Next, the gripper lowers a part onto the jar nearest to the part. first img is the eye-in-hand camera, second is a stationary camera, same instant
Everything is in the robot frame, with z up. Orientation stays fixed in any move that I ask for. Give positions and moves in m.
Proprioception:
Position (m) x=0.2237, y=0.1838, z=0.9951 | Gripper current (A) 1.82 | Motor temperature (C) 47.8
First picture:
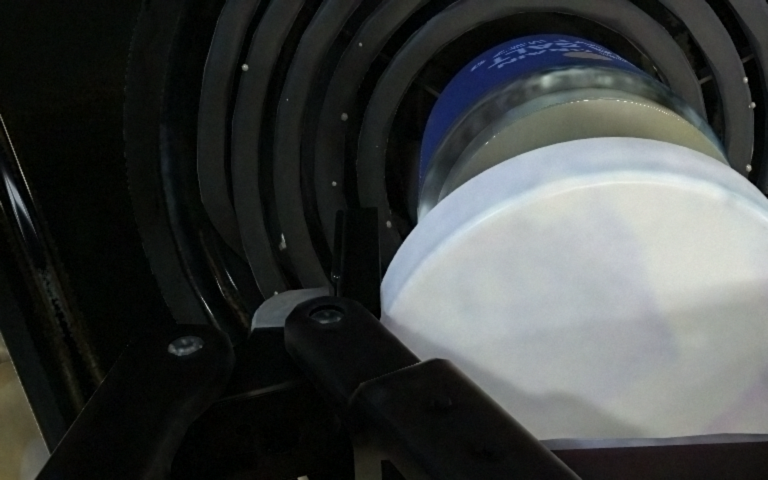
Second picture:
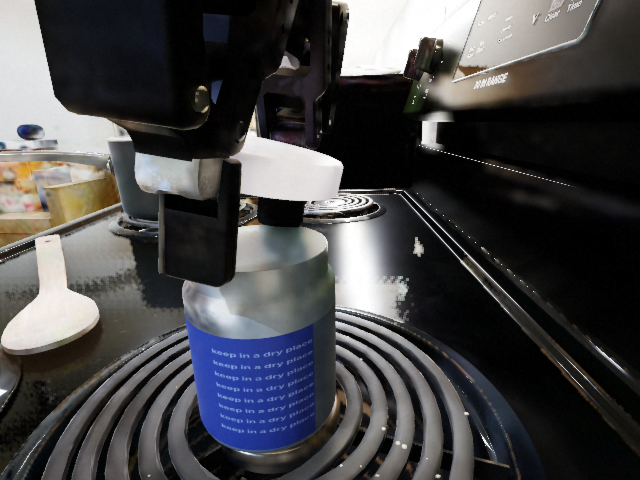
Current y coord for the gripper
0.1838
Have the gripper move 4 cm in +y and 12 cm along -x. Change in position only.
x=-0.1200, y=0.0400, z=0.0000
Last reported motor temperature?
47.8 C
